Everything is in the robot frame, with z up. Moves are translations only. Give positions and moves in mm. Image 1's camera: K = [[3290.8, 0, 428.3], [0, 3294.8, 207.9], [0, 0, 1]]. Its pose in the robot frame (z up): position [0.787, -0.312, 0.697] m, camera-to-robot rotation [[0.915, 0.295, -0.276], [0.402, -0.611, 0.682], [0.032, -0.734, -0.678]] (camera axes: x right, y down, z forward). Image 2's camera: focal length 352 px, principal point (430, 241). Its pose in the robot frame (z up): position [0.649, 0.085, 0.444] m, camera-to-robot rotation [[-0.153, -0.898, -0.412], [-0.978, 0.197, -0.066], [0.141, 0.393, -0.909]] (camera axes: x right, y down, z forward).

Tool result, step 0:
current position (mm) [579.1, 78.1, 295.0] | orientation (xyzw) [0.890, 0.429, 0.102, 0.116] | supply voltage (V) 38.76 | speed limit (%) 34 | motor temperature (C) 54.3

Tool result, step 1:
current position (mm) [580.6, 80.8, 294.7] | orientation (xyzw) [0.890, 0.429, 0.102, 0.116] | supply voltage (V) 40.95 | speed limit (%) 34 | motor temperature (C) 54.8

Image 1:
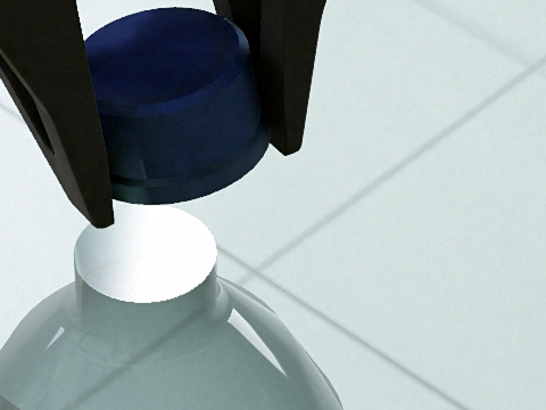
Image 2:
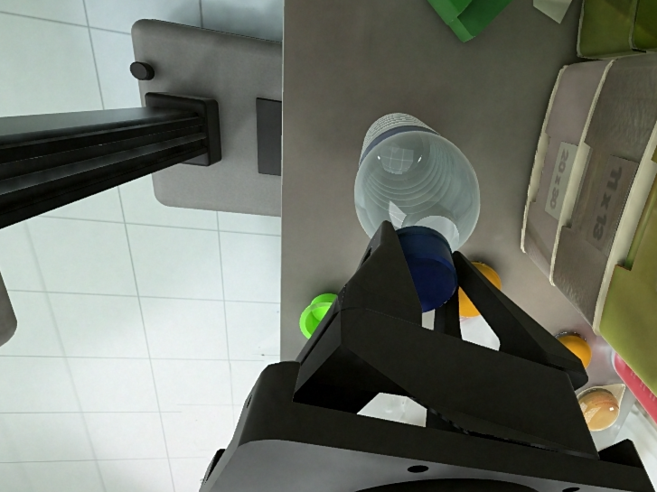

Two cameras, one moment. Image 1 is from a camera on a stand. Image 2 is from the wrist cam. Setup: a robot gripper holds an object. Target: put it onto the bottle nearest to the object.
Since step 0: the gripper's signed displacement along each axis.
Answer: [1.5, 2.7, -0.3]
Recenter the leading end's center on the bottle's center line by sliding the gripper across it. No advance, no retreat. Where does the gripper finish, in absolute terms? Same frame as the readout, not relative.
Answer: [580.3, 68.8, 294.7]
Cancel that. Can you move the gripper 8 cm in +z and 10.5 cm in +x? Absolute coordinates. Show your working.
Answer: Now at [580.6, 80.8, 294.7]
Move by [105.0, 0.0, 80.0]
x: 580.6 + 105.0 = 685.6
y: 80.8 + 0.0 = 80.8
z: 294.7 + 80.0 = 374.7
Answer: [685.6, 80.8, 374.7]
